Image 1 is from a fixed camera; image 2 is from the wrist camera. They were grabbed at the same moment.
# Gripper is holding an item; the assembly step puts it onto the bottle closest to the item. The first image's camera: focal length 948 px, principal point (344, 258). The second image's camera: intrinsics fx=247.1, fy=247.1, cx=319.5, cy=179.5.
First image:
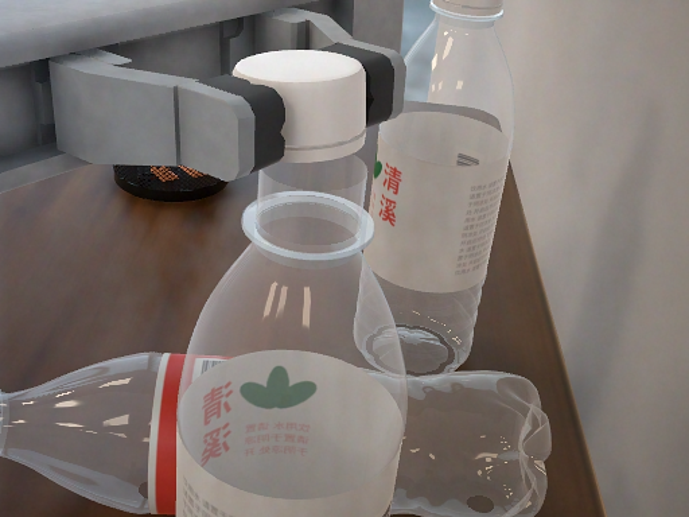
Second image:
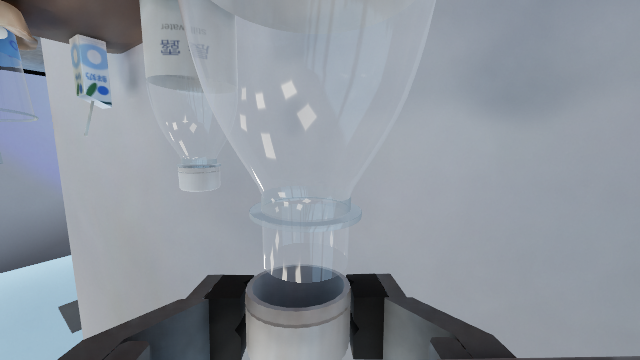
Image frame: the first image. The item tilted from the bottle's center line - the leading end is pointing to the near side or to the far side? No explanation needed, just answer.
Near side
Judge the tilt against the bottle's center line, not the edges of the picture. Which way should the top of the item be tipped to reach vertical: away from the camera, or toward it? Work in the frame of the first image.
toward
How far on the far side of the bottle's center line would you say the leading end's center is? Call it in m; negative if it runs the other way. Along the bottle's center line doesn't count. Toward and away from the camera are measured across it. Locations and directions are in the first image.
+0.0006
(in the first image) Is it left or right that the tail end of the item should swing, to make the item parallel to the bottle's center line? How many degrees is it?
Right, 5°
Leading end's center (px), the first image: (299, 140)
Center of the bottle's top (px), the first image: (308, 218)
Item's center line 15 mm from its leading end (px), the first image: (299, 78)
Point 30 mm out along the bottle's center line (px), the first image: (318, 105)
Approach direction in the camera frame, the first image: [-0.10, 0.86, 0.51]
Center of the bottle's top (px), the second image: (306, 214)
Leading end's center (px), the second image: (299, 283)
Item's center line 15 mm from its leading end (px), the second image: (298, 331)
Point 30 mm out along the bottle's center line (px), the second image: (305, 304)
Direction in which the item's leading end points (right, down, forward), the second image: [0.01, -1.00, -0.03]
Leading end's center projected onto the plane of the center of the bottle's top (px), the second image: (299, 217)
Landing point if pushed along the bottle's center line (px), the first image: (293, 216)
